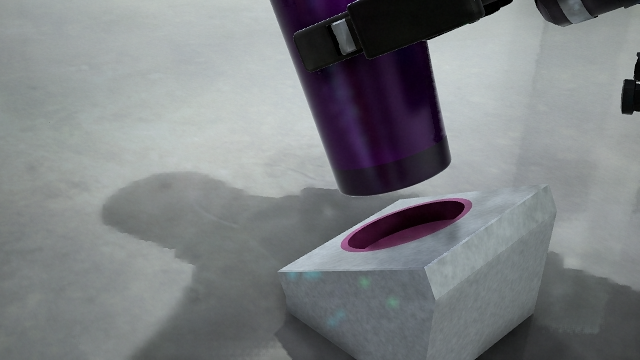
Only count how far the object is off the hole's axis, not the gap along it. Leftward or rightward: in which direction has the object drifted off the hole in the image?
Rightward
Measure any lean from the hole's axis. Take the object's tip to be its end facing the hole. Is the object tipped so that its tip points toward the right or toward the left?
Its tip points toward the left.
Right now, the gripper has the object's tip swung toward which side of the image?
Left
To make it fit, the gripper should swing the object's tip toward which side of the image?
Right
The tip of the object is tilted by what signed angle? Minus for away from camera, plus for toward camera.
-3.5°
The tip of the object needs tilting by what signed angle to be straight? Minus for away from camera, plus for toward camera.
+3.5°
